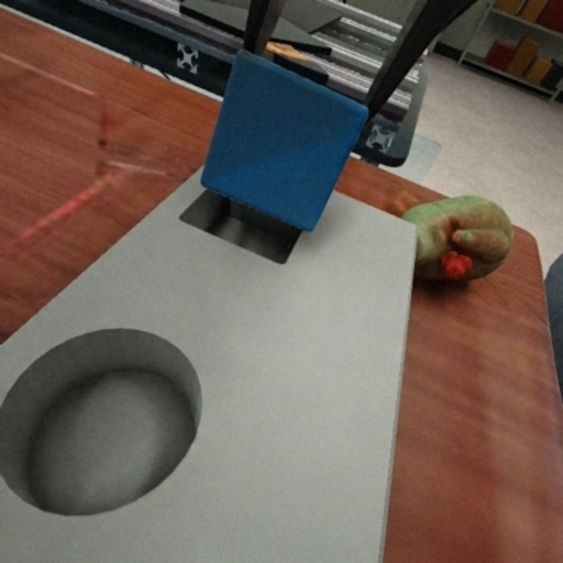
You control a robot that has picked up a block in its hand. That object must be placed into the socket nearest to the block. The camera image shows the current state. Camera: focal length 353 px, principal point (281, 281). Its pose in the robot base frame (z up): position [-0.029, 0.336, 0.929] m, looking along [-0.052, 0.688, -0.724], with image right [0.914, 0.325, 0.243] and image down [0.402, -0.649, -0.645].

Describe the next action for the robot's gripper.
Swing the block's top 7 degrees left and 18 degrees closer to the camera, pivoting on its leading end. Twist it 6 degrees clockwise, as seen from its top. Move the block 2.6 mm left and 0.7 mm closer to the camera. Then guide it straight in.
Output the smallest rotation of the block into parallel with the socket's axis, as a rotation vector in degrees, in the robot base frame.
[19, -2, 0]
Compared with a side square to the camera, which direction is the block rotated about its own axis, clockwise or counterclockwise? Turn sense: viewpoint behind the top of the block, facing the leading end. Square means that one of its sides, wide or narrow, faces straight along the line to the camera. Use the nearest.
Clockwise
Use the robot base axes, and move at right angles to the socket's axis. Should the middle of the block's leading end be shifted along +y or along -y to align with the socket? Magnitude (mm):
-y, 1.3 mm
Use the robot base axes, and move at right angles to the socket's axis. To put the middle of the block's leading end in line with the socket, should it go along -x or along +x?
-x
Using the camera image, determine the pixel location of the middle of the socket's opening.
(252, 211)
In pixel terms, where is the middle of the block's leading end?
(265, 196)
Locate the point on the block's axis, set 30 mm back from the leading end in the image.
(307, 86)
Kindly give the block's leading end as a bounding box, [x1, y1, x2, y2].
[196, 165, 316, 235]
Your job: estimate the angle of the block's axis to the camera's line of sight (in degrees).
74 degrees
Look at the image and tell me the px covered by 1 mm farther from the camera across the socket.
2.1
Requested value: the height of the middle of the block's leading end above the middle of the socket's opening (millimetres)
5.9 mm
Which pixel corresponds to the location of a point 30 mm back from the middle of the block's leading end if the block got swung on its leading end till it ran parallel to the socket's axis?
(293, 87)
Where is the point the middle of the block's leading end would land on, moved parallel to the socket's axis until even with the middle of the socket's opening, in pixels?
(261, 212)
